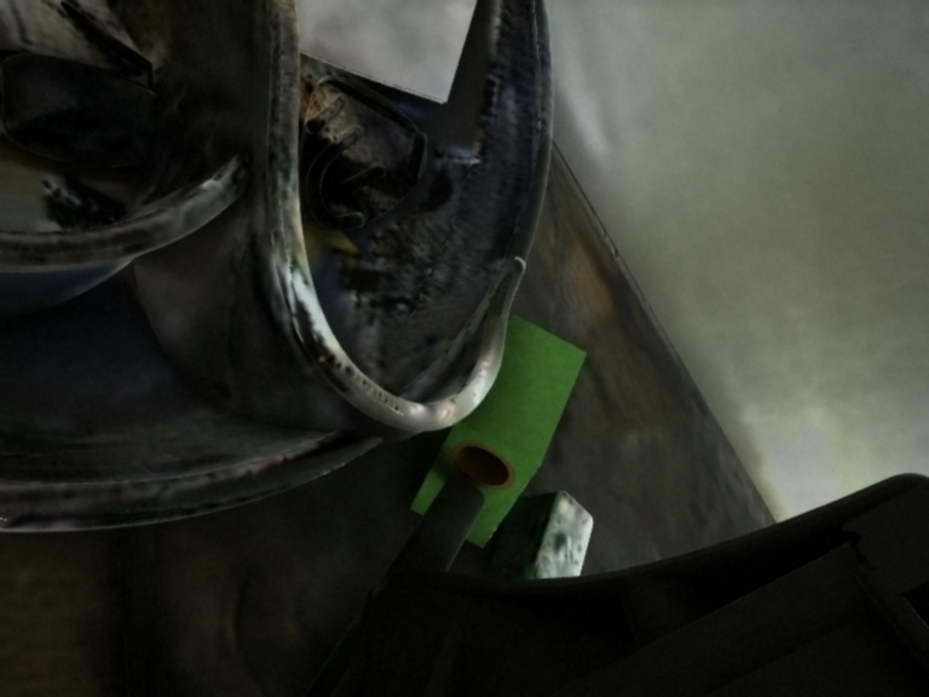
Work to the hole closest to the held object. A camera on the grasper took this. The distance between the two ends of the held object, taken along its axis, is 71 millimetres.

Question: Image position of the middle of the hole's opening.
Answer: [482, 466]
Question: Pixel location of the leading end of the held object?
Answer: [467, 489]
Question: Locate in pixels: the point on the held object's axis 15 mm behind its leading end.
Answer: [440, 534]
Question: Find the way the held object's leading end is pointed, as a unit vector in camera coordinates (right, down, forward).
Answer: [0.45, -0.61, 0.66]
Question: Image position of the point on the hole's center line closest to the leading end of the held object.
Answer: [480, 469]
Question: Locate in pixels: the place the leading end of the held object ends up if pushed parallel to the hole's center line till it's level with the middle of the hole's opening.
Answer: [469, 485]
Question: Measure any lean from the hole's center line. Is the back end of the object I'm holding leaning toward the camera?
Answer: No.
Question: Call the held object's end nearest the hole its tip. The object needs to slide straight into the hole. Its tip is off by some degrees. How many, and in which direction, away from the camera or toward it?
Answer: 4 degrees, toward the camera.
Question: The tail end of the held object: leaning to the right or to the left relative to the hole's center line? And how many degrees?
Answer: 5 deg left
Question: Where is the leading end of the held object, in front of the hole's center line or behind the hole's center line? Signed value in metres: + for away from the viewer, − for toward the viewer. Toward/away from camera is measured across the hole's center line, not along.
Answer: +0.0093
